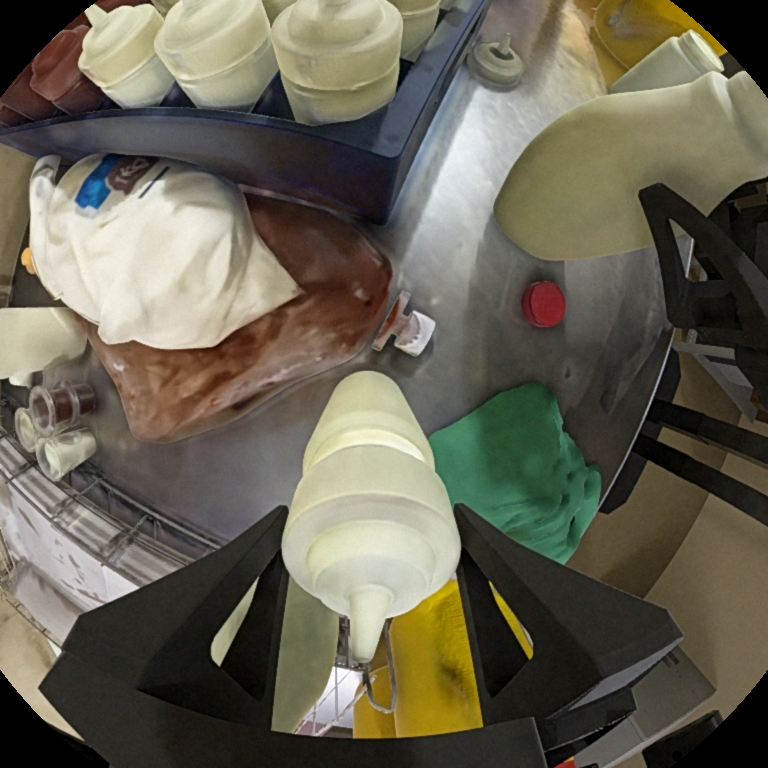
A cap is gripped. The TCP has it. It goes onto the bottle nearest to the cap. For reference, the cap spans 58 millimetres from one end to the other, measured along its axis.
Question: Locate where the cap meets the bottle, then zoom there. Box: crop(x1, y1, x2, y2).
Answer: crop(210, 400, 540, 730)
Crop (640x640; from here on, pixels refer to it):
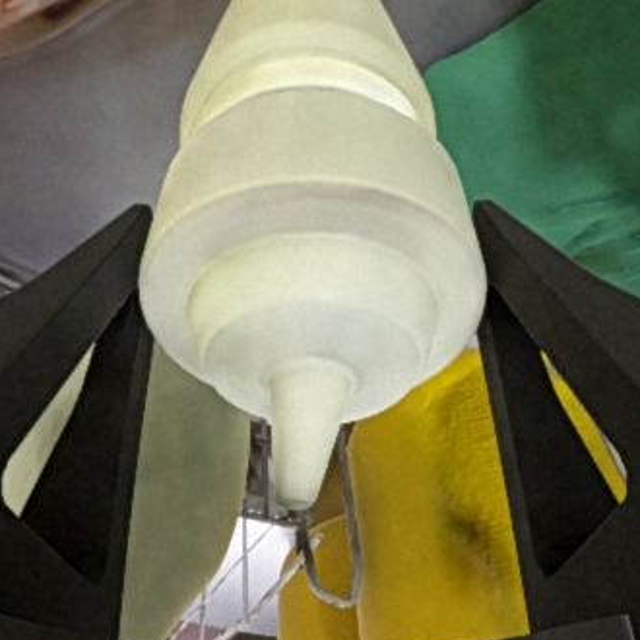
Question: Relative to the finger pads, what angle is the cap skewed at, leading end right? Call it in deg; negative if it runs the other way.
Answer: 0.3
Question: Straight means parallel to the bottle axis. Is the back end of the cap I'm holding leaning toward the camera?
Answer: No.
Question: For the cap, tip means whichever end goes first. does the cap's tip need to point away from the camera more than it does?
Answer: yes
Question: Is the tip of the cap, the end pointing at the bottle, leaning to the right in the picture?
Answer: Yes
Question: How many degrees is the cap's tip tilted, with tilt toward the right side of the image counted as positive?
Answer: 1.5°
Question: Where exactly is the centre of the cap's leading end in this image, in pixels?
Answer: (312, 220)
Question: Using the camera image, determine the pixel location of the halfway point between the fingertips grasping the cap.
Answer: (312, 233)
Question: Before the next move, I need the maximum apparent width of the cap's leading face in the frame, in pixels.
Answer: 300
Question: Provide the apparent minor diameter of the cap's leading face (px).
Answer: 228
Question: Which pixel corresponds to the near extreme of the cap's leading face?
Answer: (308, 88)
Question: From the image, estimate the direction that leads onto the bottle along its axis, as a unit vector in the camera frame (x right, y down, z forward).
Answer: [-0.05, -0.17, 0.98]
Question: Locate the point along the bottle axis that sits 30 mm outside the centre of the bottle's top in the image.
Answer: (313, 311)
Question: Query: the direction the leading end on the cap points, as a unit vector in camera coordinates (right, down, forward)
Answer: [-0.03, -0.30, 0.95]
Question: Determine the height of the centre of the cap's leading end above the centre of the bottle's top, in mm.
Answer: 4
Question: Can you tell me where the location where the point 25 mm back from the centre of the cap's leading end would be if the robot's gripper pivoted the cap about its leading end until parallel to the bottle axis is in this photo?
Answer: (316, 309)
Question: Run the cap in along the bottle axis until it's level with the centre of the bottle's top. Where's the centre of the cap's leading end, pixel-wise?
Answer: (312, 207)
